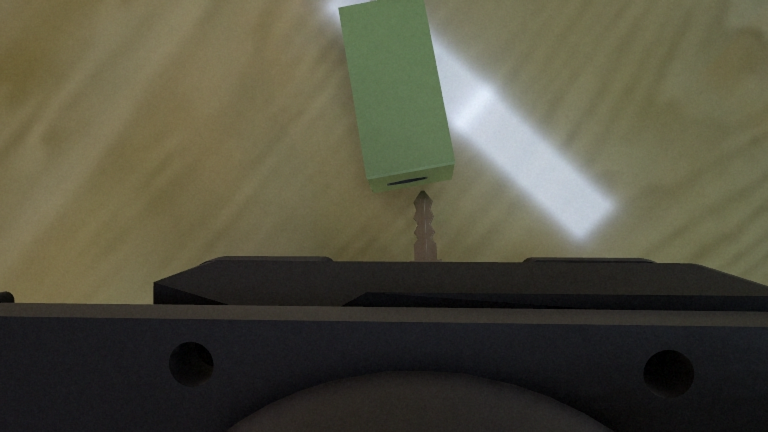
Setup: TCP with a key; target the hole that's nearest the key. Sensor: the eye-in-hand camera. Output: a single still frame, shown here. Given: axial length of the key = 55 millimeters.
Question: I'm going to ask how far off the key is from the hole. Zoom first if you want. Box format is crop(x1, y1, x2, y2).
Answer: crop(320, 120, 470, 270)
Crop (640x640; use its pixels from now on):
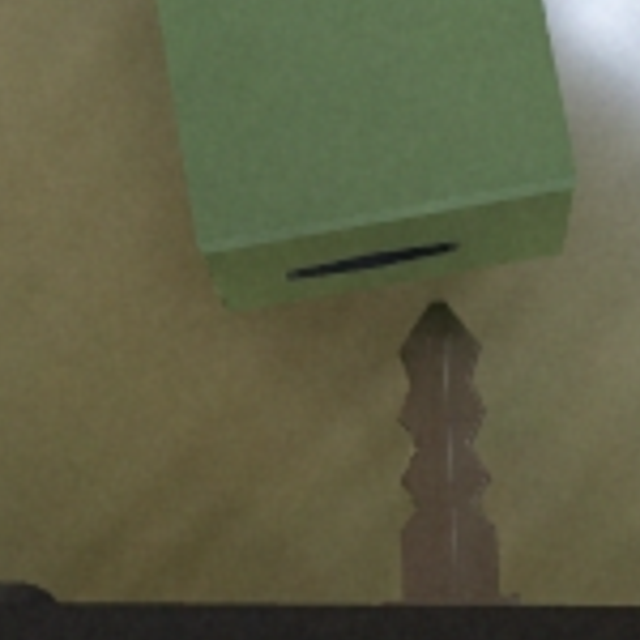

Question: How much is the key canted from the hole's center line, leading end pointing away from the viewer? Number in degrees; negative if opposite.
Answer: +7

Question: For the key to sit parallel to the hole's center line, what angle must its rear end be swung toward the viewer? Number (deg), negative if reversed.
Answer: -7

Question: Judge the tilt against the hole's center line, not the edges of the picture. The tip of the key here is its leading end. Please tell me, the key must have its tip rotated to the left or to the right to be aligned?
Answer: To the left.

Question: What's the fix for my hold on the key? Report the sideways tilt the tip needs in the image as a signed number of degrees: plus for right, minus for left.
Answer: -7°

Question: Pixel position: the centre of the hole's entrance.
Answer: (372, 261)

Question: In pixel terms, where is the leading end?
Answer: (437, 302)

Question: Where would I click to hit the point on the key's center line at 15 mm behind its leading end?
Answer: (449, 548)

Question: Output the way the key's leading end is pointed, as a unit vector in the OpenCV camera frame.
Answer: [-0.03, -0.96, 0.28]

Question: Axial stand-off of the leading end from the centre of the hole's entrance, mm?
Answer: 2.6 mm

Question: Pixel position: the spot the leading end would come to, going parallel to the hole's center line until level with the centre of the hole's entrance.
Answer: (430, 261)

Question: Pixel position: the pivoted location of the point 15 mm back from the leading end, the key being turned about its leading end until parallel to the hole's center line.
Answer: (482, 549)
